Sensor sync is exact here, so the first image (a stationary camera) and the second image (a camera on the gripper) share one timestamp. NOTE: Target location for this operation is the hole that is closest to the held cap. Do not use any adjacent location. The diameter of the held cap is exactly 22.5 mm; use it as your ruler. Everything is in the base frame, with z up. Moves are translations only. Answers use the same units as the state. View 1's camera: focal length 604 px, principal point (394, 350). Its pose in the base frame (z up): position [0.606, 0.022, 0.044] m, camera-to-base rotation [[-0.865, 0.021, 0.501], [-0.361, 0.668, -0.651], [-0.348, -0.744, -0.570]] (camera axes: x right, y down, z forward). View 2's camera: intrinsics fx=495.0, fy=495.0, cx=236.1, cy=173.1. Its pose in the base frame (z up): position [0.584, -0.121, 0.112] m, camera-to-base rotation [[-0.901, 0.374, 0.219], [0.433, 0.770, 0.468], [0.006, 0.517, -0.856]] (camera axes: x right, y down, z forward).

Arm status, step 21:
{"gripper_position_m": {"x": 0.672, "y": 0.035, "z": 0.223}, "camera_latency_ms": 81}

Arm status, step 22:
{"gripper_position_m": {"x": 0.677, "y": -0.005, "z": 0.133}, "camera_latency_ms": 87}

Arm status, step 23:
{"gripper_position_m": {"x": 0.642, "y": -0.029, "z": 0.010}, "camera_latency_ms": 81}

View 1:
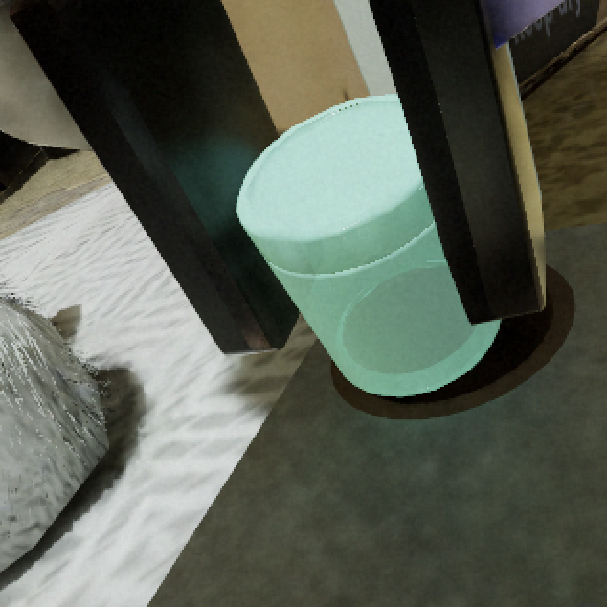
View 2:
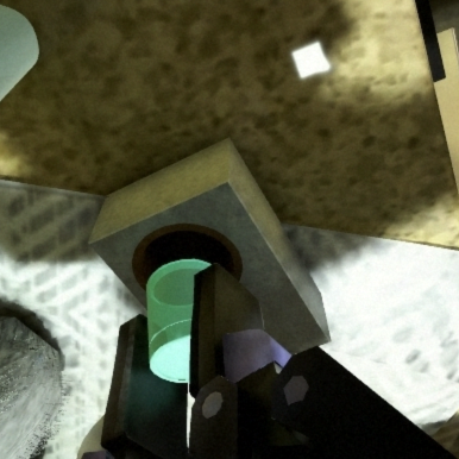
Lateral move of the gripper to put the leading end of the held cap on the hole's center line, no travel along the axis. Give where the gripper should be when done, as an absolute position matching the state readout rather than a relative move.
{"x": 0.640, "y": -0.032, "z": 0.010}
